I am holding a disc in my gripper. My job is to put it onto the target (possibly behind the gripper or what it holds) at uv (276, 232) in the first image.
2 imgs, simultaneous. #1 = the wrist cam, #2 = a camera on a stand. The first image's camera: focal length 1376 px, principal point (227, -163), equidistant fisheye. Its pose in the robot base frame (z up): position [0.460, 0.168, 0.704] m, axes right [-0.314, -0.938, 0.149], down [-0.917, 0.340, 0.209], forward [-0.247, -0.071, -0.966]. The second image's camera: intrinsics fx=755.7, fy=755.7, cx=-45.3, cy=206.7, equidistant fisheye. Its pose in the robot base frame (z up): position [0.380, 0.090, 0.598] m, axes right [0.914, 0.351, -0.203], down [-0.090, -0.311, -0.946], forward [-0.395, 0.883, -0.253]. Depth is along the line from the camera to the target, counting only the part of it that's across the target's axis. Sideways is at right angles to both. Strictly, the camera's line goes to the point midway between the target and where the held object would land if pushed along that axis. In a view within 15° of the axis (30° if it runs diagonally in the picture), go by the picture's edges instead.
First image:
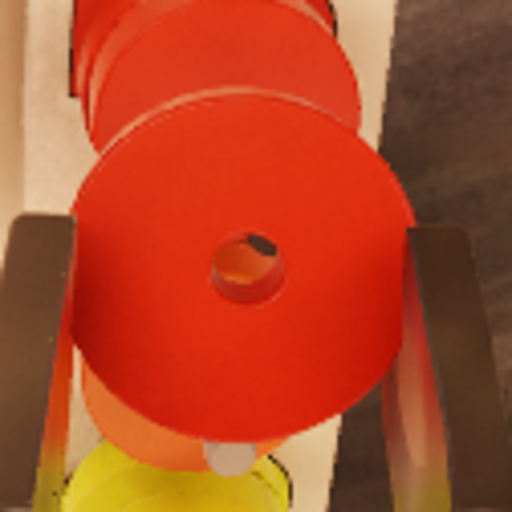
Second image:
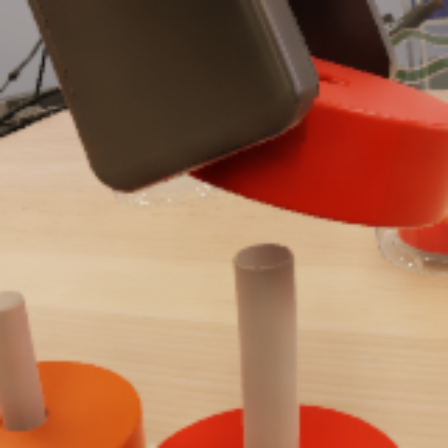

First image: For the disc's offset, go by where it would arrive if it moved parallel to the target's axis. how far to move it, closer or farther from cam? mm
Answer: farther, 4.0 mm

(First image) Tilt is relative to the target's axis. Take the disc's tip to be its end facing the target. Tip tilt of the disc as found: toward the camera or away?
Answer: As found, the tip is tilted 19° away from the camera.

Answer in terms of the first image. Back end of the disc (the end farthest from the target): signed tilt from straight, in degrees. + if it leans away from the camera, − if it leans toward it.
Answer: -19°

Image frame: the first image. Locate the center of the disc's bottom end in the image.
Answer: (237, 254)

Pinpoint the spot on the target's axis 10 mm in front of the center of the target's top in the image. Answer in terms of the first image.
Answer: (293, 276)

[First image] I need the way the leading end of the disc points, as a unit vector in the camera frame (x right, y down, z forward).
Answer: [-0.04, 0.10, 0.99]

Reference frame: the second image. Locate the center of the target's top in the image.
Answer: (263, 253)

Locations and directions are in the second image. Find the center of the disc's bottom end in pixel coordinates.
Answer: (291, 163)

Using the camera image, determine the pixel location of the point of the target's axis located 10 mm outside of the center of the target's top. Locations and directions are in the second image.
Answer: (255, 164)

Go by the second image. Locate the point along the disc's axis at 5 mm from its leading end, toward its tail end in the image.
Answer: (301, 119)

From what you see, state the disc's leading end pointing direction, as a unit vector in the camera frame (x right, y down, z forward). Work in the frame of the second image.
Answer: [-0.11, 0.92, 0.37]

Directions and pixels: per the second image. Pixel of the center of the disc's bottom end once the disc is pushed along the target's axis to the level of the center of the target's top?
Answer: (297, 235)

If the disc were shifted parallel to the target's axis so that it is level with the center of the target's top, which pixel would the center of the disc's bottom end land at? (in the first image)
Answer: (225, 218)

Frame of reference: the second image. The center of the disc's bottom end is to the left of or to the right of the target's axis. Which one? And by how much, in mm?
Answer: Right, 4.0 mm

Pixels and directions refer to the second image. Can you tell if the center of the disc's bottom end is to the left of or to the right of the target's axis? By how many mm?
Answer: Right, 4.0 mm
